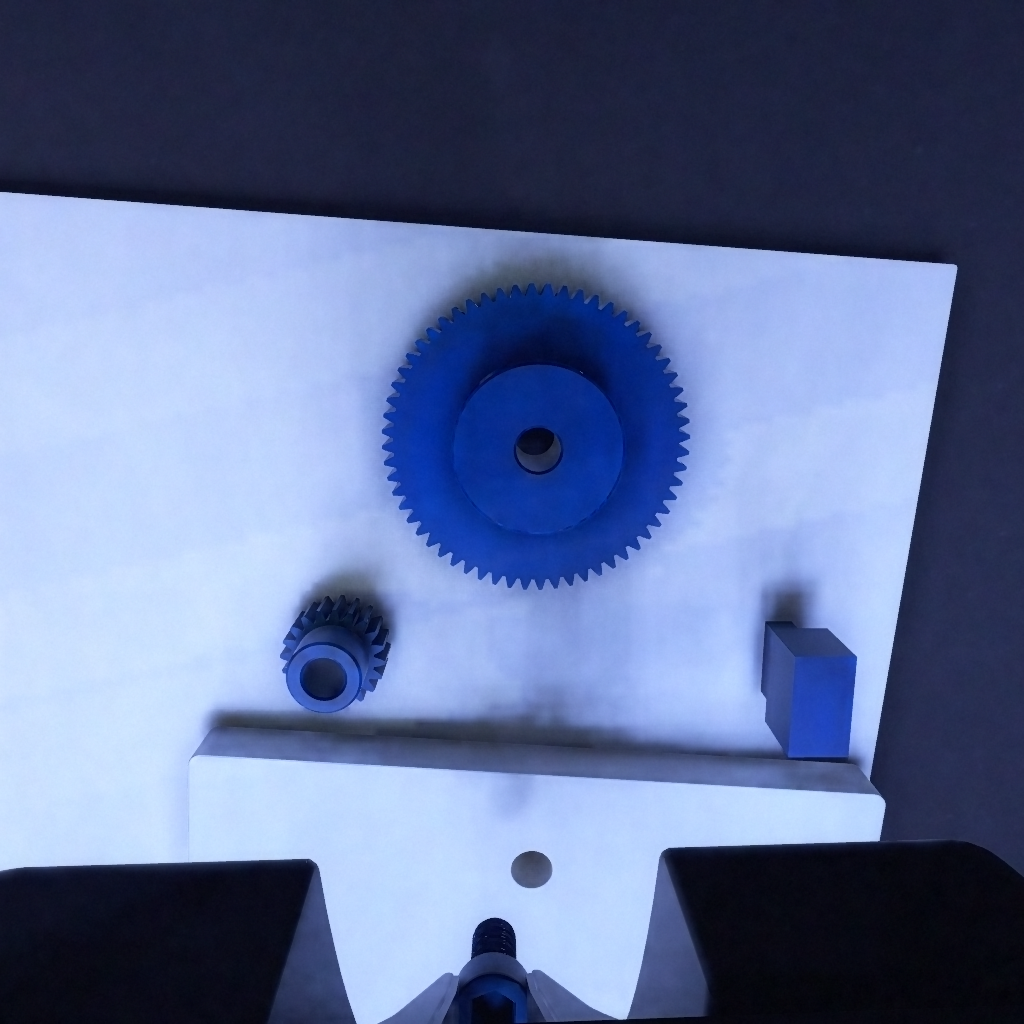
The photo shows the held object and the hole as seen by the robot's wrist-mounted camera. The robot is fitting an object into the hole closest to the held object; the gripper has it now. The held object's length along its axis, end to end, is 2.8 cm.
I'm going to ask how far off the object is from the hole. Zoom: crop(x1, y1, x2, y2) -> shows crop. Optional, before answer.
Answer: crop(310, 684, 650, 1024)
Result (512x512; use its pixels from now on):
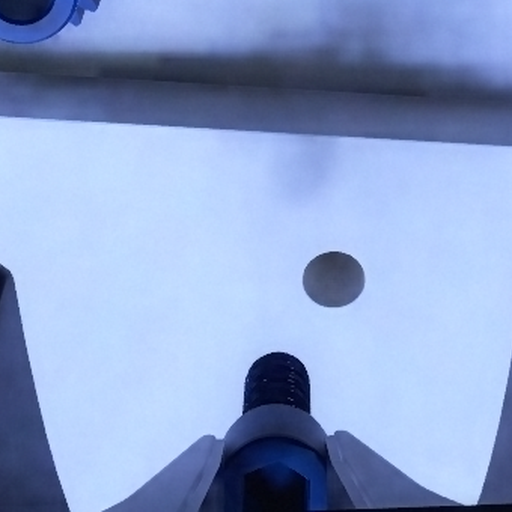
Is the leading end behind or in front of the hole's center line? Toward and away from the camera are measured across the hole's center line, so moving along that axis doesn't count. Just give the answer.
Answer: In front
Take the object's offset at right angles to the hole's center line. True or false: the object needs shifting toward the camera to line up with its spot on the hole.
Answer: False
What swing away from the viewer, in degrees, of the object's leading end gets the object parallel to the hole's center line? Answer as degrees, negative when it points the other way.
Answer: -15
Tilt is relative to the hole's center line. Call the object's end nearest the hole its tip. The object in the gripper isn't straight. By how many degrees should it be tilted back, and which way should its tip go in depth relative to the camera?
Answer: 15°, tip toward the camera
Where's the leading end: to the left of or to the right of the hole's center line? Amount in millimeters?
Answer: Left, 7.9 mm
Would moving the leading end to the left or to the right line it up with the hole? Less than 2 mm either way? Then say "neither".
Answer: Right
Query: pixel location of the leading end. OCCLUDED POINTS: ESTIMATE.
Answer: (277, 382)
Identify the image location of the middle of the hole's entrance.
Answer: (333, 280)
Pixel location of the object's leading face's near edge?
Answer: (276, 349)
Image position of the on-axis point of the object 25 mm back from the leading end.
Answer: (275, 482)
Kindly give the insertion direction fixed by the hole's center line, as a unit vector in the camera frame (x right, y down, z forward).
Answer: [-0.01, -0.21, 0.98]
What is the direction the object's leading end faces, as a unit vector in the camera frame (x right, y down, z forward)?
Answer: [-0.01, 0.05, 1.00]
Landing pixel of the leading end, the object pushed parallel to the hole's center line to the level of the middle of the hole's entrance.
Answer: (278, 248)
